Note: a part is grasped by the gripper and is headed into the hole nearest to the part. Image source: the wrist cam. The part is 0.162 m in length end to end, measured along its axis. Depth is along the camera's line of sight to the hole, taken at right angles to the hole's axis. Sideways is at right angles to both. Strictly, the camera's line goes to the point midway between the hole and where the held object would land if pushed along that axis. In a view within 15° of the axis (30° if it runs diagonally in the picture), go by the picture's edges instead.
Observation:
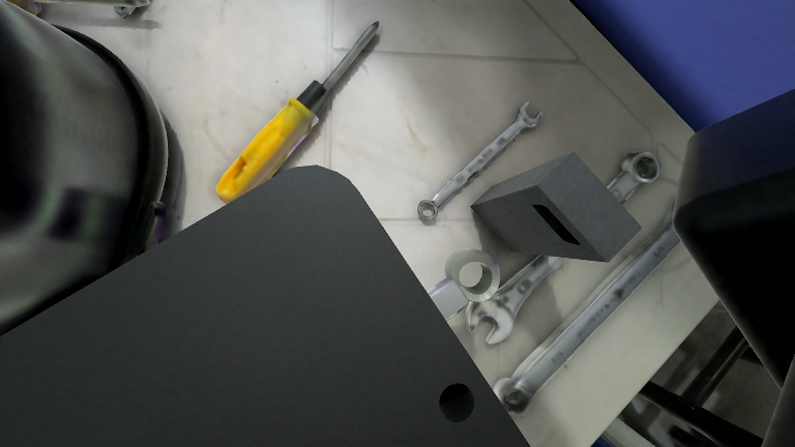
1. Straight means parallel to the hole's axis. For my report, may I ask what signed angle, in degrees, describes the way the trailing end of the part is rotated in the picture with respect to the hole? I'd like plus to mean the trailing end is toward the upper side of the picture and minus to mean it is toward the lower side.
+8.7°

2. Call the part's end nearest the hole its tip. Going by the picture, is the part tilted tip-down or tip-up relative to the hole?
tip-down

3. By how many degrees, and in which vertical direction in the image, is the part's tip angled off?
8.7° down

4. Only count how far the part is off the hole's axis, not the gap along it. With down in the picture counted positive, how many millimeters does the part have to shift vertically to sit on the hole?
7.4 mm

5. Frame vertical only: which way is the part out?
Toward the top
